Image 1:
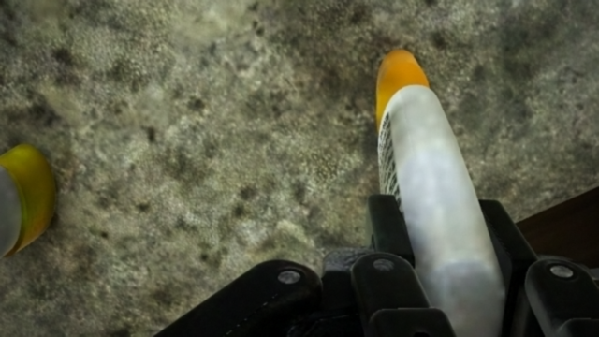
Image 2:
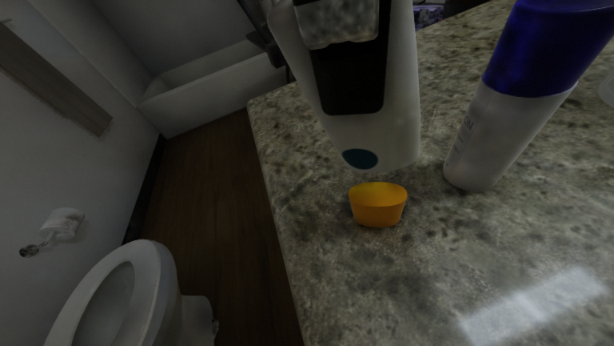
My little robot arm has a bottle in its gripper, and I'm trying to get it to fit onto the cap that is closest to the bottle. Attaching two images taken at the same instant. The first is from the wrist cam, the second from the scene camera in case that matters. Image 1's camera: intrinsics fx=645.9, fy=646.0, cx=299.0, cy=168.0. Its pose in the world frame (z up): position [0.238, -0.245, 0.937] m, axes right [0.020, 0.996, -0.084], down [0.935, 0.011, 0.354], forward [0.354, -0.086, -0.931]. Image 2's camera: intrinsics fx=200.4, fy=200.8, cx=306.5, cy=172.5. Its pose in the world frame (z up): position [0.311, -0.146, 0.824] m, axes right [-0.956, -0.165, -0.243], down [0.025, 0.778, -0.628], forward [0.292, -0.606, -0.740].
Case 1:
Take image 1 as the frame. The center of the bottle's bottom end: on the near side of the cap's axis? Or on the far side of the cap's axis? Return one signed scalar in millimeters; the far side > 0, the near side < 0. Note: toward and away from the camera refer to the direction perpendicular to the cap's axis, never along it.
-1.6
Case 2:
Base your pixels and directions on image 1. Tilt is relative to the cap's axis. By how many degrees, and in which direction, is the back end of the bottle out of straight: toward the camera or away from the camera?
13°, away from the camera
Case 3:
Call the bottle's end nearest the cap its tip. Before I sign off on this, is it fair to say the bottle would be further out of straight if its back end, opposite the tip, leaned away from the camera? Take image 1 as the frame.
Yes
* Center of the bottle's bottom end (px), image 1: (409, 139)
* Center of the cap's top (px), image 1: (403, 113)
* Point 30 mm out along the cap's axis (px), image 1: (409, 138)
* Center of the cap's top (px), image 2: (376, 193)
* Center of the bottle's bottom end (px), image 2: (380, 157)
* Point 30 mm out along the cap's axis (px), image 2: (377, 165)
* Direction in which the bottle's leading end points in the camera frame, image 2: [0.45, 0.57, 0.69]
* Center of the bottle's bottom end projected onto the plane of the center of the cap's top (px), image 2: (378, 193)
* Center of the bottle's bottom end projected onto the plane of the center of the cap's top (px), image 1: (402, 109)
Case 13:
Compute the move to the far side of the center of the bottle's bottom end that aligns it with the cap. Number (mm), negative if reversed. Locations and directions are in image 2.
-0.6
